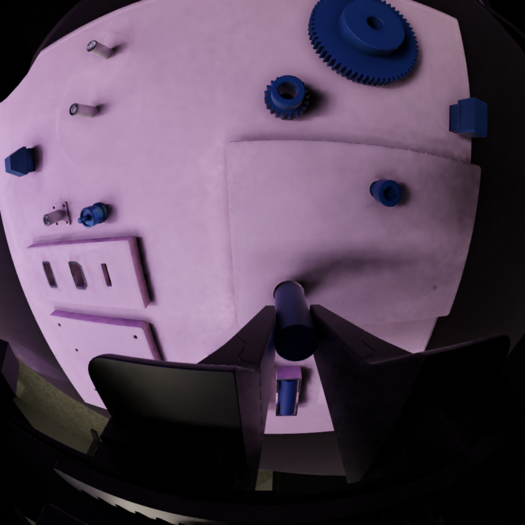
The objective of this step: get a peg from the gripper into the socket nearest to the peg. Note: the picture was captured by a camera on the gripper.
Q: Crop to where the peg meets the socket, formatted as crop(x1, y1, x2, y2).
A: crop(220, 250, 380, 410)
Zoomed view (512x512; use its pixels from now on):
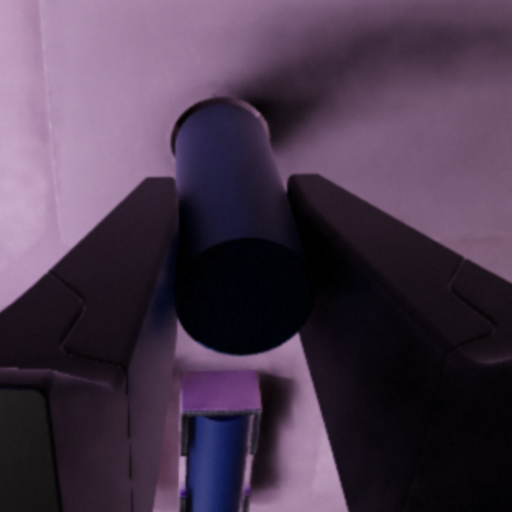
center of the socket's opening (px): (220, 141)
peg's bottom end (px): (221, 146)
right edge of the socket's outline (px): (269, 135)
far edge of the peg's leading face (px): (226, 189)
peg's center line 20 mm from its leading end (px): (229, 195)
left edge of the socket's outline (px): (171, 147)
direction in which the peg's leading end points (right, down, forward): [0.05, -0.22, 0.97]
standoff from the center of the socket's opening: 4.4 mm
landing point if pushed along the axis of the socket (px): (220, 133)
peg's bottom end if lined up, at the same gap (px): (222, 154)

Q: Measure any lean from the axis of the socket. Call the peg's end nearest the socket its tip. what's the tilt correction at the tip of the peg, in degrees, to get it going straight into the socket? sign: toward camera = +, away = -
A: +10°

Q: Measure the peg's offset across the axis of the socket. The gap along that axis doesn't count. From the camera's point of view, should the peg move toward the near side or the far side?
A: Toward the far side.

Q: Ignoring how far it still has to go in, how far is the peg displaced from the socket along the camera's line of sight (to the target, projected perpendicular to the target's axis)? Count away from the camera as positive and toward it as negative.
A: -1.6 mm
